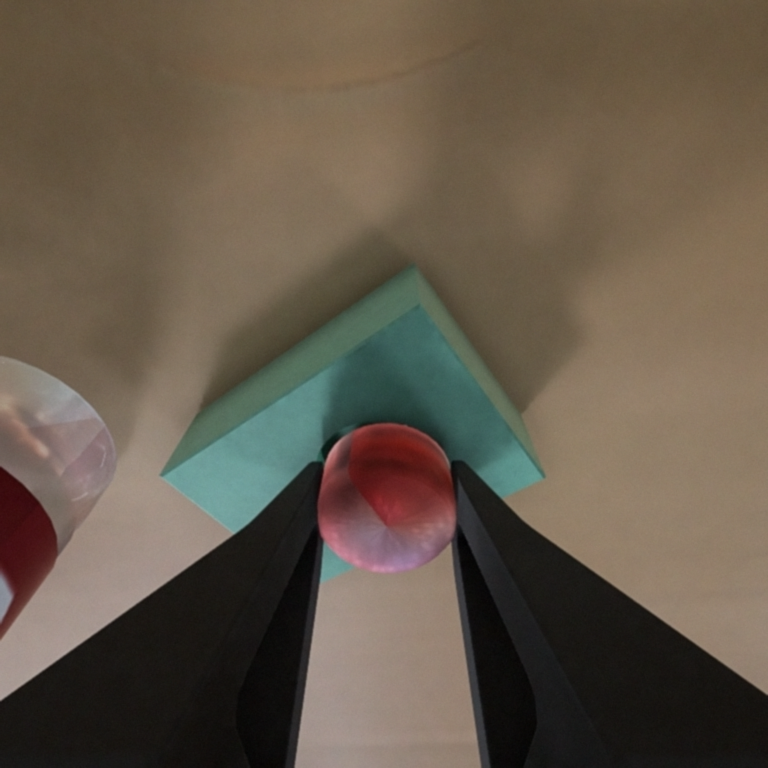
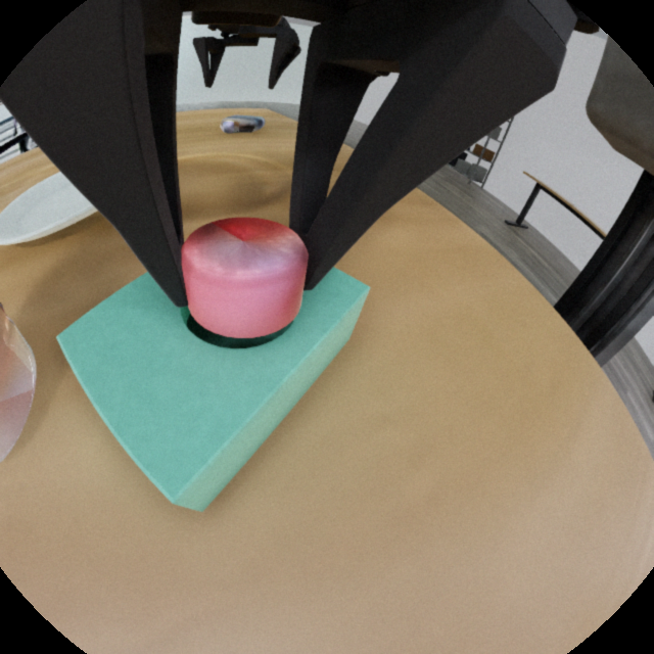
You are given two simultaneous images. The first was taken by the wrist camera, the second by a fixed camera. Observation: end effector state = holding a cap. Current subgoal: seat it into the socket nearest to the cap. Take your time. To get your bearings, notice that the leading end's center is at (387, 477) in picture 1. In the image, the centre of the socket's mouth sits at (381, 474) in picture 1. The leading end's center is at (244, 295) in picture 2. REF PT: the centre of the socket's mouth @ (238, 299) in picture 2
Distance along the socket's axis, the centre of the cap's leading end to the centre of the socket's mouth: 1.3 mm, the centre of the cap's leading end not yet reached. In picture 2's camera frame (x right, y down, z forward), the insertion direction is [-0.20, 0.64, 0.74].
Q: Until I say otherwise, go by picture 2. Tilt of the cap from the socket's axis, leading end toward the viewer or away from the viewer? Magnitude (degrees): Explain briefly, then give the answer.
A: Leading end at (244, 295)
10 mm back along its center line: (243, 265)
If it were straight, that would be at (244, 266)
The difference has a component of 1.6 px away from the viewer
At about 2.36 px/mm, that's 1.6 / 2.36 = 0.7 mm
Its back end leans asin(0.7 / 10) = 4° that way, so its leading end points toward the viewer
So: toward, 4 degrees
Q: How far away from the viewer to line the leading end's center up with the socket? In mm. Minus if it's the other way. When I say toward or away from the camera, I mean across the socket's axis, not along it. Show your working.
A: Picture 2: leading end at (244, 295), socket at (238, 299)
Picture 1: leading end at (387, 477), socket at (381, 474)
Let g be the gap along the axis, d the offset away from picture 2's camera, and s the offset to the right in picture 2
s ≈ 1.6 mm
In picture 2 it looks 1.2 mm out along the axis: 0.72 g + 0.7 d - 0.01 s = 1.2
In picture 1 it looks 0.7 mm out along the axis: 0.68 g - 0.73 d + 0.08 s = 0.7
Solving: g = 1.3 mm, d = 0.4 mm
So: -0.4
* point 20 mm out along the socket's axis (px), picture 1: (379, 536)
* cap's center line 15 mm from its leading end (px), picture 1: (387, 519)
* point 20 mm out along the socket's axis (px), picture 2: (237, 238)
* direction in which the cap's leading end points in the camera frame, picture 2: [-0.18, 0.69, 0.70]
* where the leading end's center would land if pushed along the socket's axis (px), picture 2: (244, 298)
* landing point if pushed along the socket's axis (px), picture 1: (387, 473)
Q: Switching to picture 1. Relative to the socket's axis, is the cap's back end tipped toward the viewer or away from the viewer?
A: toward
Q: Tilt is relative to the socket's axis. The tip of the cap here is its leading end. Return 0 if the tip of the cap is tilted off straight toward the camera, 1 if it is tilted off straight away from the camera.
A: 1
